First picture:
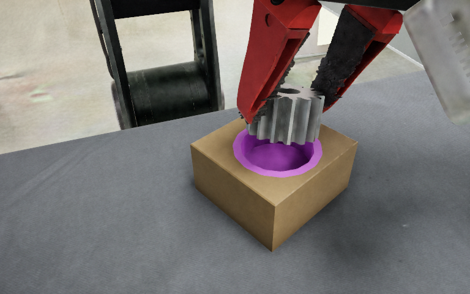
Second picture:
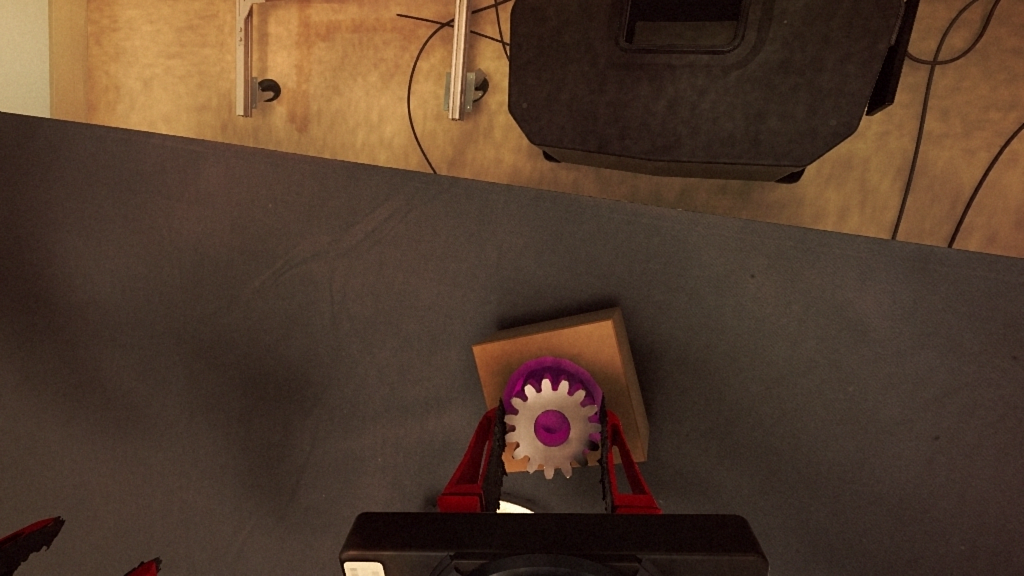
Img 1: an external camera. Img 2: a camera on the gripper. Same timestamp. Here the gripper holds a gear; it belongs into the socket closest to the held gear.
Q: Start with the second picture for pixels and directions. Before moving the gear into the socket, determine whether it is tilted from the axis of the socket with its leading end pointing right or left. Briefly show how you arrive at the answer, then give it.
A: Leading end at [552, 417]
20 mm back along its center line: [552, 425]
If it were straight, that would be at [541, 435]
The difference has a component of 9.9 px right
At about 2.23 px/mm, that's 9.9 / 2.23 = 4.4 mm
Its back end leans asin(4.4 / 20) = 13° that way, so its leading end points left
Final answer: Left

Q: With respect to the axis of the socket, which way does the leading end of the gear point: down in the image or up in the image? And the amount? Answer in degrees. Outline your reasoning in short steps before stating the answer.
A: Leading end at [552, 417]
20 mm back along its center line: [552, 425]
If it were straight, that would be at [541, 435]
The difference has a component of 9.6 px up in the image
At about 2.18 px/mm, that's 9.6 / 2.18 = 4.4 mm
Its back end leans asin(4.4 / 20) = 13° that way, so its leading end points down in the image
Final answer: 13° down
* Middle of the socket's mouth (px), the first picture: [277, 146]
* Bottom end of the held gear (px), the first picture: [281, 132]
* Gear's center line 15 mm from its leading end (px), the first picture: [284, 107]
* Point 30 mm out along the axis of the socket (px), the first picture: [279, 104]
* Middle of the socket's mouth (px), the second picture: [553, 408]
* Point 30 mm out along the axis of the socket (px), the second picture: [536, 433]
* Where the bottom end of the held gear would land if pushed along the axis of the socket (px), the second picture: [557, 410]
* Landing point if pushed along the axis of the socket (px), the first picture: [280, 145]

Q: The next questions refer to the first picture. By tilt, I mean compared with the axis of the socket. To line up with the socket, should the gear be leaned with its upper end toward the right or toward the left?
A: Its upper end should be leaned toward the left.

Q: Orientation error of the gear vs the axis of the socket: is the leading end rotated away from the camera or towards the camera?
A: Towards

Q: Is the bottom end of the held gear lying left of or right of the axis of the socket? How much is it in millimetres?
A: 2.1 mm right

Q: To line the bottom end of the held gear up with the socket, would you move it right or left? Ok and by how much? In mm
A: 2.1 mm left
